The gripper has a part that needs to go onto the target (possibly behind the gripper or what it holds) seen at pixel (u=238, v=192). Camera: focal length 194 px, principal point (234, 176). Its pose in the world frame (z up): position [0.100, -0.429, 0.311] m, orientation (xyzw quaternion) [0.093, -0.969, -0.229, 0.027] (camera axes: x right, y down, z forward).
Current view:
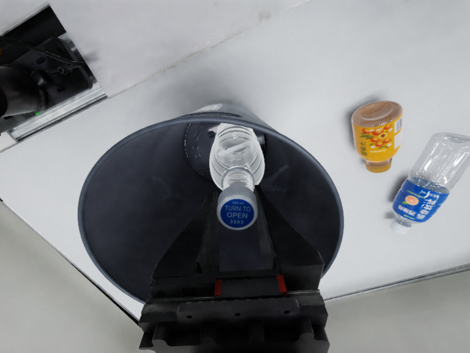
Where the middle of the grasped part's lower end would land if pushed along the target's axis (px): (237, 194)
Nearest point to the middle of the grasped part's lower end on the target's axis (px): (239, 200)
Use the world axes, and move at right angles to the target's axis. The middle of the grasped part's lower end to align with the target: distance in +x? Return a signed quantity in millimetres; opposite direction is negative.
-1.0
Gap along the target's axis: 12.4 mm
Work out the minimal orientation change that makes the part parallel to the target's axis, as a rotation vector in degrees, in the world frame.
[-5, -2, 0]
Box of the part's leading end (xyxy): [218, 184, 256, 218]
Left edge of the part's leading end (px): (218, 203)
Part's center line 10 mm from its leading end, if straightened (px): (237, 210)
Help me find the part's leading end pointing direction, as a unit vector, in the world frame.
[-0.04, 0.08, -1.00]
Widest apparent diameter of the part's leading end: 39 px
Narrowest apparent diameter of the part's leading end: 34 px
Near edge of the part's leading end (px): (236, 184)
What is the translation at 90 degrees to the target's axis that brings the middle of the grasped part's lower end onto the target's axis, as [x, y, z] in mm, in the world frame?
[-1.0, -1.7, 0.0]
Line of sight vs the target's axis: 31°
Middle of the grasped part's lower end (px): (237, 202)
